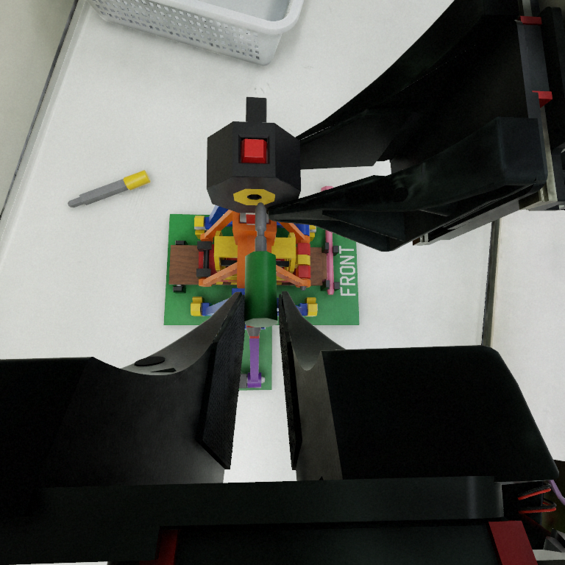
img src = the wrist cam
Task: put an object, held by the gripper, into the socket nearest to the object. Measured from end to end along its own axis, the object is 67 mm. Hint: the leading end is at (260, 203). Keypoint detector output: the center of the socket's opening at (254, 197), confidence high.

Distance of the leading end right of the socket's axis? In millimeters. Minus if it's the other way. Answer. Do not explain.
3

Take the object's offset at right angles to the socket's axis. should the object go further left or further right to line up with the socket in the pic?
further left

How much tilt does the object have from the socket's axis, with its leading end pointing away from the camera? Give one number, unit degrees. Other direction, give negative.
16

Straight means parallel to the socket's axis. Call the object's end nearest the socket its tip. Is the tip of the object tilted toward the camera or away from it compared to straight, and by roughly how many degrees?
Away from the camera, 16°
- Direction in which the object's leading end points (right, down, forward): [-0.03, -0.92, 0.40]
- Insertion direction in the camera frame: [-0.02, -0.99, 0.13]
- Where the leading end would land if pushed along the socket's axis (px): (260, 198)
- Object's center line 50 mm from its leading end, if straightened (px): (262, 295)
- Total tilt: 16 deg
